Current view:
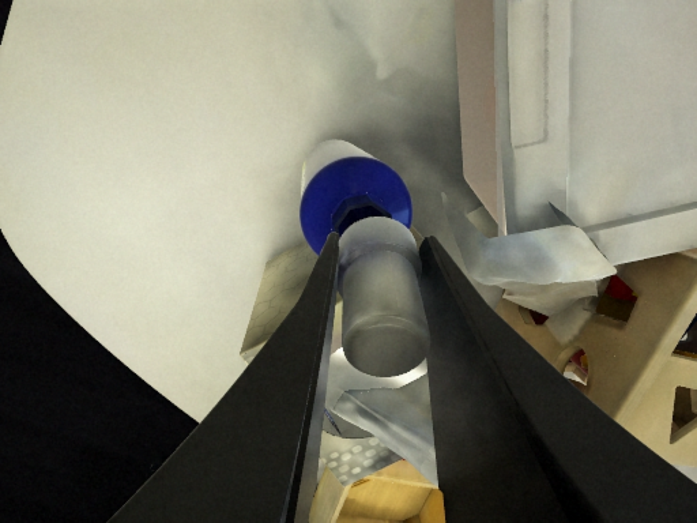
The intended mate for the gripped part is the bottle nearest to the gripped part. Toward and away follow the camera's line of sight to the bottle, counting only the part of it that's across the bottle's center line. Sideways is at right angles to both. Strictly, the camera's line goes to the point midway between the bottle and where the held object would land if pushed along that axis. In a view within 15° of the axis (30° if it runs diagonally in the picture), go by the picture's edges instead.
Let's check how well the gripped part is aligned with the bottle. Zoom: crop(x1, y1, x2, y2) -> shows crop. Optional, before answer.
crop(170, 130, 440, 400)
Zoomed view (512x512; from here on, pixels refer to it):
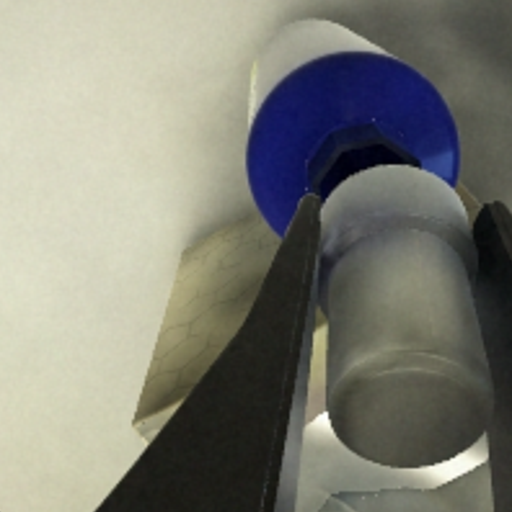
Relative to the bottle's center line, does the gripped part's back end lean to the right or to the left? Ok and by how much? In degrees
11 degrees left
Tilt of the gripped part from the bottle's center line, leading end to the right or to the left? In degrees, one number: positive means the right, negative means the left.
11
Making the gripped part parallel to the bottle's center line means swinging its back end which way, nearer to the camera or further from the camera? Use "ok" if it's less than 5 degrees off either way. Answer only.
nearer
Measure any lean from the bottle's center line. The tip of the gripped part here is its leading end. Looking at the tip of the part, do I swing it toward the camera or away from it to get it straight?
Away
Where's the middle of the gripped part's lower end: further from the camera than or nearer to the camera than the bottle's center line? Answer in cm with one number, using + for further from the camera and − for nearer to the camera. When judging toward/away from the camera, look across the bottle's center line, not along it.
0.5
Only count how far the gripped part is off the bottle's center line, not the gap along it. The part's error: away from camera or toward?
Away from the camera.
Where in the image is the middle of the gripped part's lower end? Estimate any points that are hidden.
(392, 232)
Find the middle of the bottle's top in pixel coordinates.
(370, 194)
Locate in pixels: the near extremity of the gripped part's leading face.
(357, 171)
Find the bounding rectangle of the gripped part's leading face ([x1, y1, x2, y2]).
[316, 163, 468, 294]
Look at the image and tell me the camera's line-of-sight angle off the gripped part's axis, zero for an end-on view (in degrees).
31
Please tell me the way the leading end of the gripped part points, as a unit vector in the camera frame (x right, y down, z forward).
[0.00, -0.54, 0.84]
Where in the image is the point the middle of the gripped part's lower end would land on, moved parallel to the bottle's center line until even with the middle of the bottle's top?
(382, 215)
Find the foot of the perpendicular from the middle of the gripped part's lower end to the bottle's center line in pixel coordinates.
(378, 210)
